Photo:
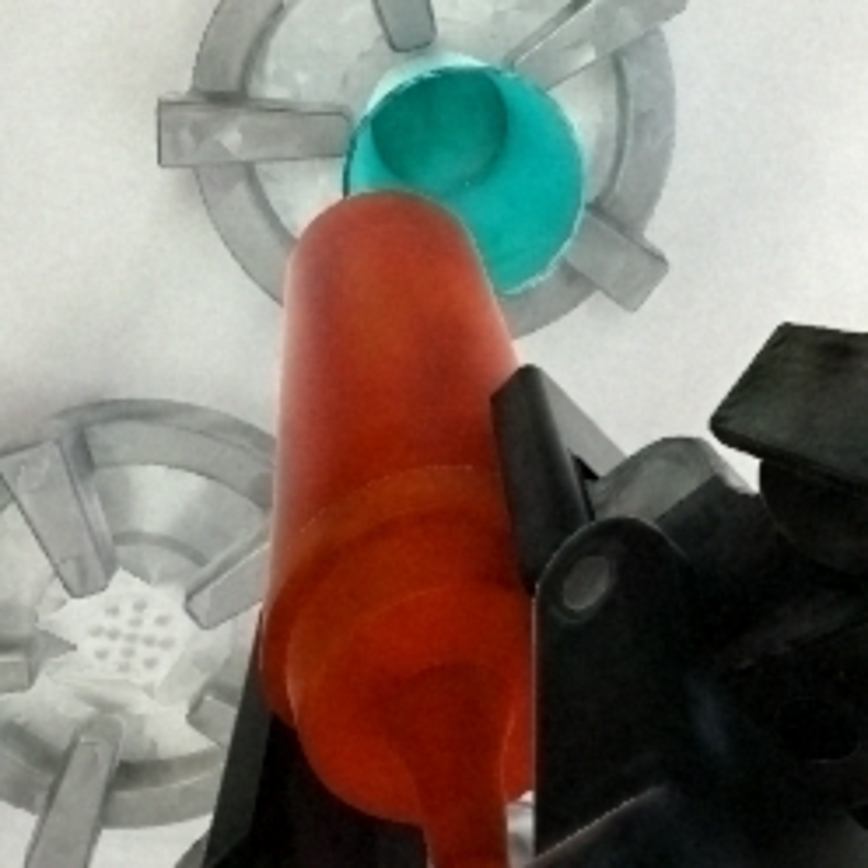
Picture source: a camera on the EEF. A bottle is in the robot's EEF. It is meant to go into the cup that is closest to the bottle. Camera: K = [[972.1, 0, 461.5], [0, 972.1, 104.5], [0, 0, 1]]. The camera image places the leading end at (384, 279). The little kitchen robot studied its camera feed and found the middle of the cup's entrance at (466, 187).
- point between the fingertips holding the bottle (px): (449, 530)
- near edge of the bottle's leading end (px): (363, 189)
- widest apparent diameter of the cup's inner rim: 234 px
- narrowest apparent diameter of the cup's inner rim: 223 px
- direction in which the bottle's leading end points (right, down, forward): [-0.12, -0.23, 0.96]
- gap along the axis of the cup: 14 mm
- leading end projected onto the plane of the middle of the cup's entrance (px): (383, 254)

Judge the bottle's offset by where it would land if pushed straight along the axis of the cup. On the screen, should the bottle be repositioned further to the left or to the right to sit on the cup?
It should be repositioned further to the right.

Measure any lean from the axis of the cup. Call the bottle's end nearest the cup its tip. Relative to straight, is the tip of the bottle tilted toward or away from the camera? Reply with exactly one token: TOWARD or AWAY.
TOWARD

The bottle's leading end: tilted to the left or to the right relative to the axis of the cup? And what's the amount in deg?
1° left

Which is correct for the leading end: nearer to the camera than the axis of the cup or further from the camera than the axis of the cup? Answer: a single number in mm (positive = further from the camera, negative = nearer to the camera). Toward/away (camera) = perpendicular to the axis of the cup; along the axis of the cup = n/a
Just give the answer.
10
